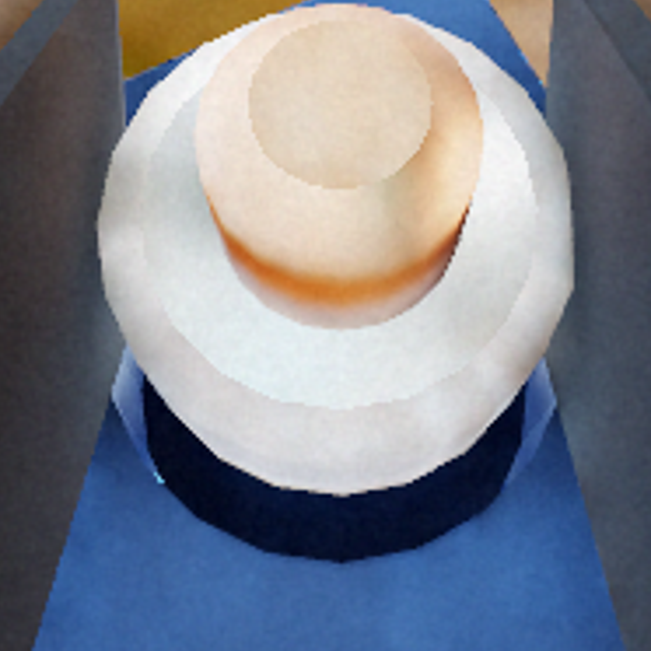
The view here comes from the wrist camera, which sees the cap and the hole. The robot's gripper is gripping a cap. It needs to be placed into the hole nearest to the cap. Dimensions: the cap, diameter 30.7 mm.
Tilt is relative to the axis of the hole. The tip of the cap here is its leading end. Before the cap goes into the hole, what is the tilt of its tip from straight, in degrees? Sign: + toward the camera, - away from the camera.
-3°

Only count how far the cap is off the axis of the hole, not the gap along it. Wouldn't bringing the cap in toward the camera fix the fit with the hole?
Yes

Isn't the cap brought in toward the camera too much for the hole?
No

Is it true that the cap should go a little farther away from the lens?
No
